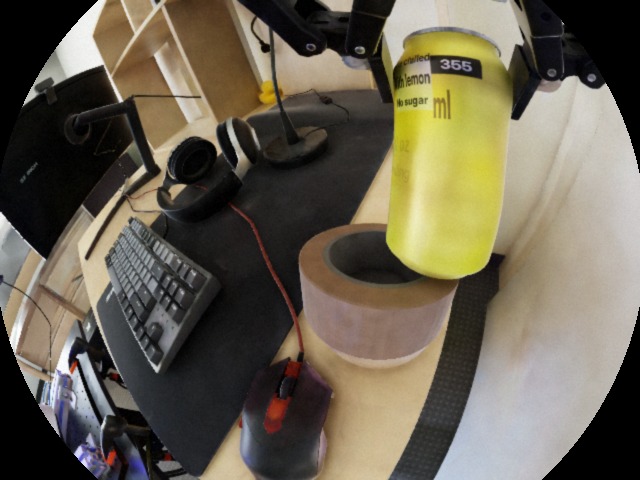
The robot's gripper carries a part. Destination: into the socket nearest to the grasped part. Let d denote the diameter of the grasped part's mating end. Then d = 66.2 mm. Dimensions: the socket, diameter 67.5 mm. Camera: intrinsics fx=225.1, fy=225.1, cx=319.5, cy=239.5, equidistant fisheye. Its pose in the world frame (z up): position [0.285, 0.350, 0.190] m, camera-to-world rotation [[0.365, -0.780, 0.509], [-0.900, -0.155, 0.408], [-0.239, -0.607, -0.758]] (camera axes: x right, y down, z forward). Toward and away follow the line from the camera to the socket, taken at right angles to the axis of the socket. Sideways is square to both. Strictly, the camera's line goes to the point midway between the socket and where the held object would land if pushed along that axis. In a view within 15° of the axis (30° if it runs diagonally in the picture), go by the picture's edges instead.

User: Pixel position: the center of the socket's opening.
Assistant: (381, 252)
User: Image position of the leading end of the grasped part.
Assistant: (435, 256)
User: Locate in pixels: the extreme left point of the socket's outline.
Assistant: (331, 244)
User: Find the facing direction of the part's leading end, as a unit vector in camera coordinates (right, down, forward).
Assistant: [0.02, 0.90, 0.43]
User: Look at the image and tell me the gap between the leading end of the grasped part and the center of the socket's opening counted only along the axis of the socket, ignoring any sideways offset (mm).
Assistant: 2 mm
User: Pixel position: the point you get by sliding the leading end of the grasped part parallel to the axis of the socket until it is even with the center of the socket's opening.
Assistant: (434, 259)
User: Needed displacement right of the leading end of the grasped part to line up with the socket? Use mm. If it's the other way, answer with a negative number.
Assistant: -35
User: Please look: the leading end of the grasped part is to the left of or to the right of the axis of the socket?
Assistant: Right
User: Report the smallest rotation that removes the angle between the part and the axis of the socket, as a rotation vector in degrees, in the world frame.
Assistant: [-1, -1, 1]
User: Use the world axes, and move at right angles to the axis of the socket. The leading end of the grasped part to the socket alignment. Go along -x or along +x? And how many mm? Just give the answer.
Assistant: -x, 2 mm
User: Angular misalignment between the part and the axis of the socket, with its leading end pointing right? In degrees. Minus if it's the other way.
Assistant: -1
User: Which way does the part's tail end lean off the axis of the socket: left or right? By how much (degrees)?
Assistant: Right, 1°
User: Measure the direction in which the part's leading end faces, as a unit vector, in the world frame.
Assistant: [-0.48, 0.02, -0.88]
